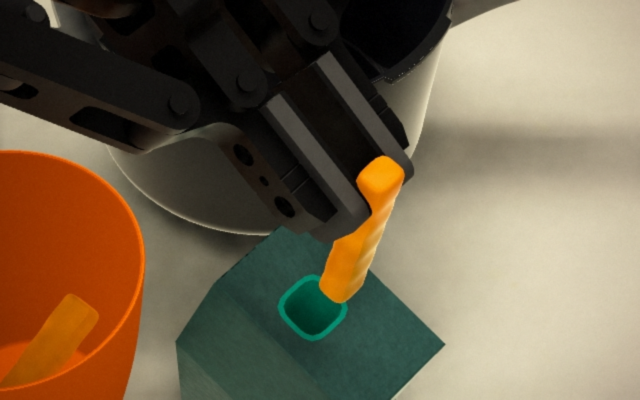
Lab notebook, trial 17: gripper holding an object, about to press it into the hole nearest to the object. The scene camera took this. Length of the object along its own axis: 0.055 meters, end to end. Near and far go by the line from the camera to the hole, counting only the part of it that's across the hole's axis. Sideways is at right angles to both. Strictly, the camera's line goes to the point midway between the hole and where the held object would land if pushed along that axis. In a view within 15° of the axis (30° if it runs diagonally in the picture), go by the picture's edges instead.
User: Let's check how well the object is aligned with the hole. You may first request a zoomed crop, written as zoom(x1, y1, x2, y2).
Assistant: zoom(250, 170, 480, 400)
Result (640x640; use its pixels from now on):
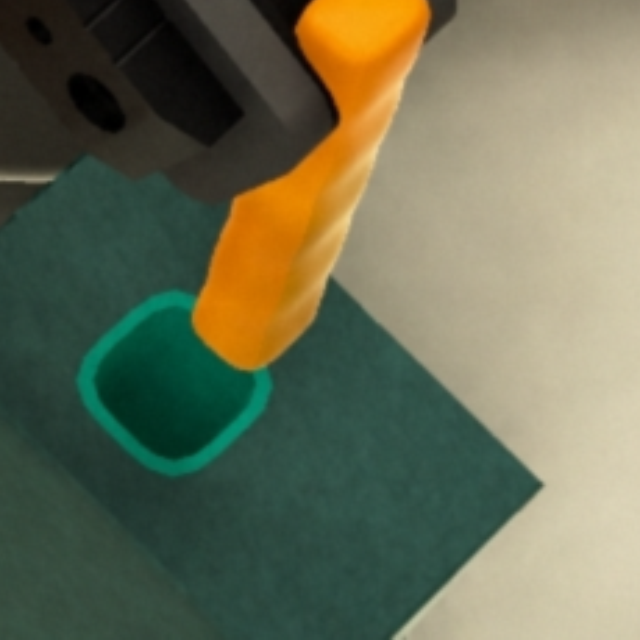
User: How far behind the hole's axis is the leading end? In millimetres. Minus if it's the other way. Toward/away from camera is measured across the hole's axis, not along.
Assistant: -2.2
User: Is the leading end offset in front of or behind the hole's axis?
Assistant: In front
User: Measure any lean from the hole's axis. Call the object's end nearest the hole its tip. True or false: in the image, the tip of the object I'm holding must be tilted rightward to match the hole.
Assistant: False
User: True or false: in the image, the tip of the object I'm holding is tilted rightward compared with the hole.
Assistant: True
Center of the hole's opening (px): (175, 382)
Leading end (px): (250, 322)
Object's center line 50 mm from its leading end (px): (356, 40)
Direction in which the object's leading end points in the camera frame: [-0.18, 0.53, 0.83]
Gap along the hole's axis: 19.8 mm
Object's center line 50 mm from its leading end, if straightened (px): (444, 73)
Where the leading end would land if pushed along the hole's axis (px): (181, 411)
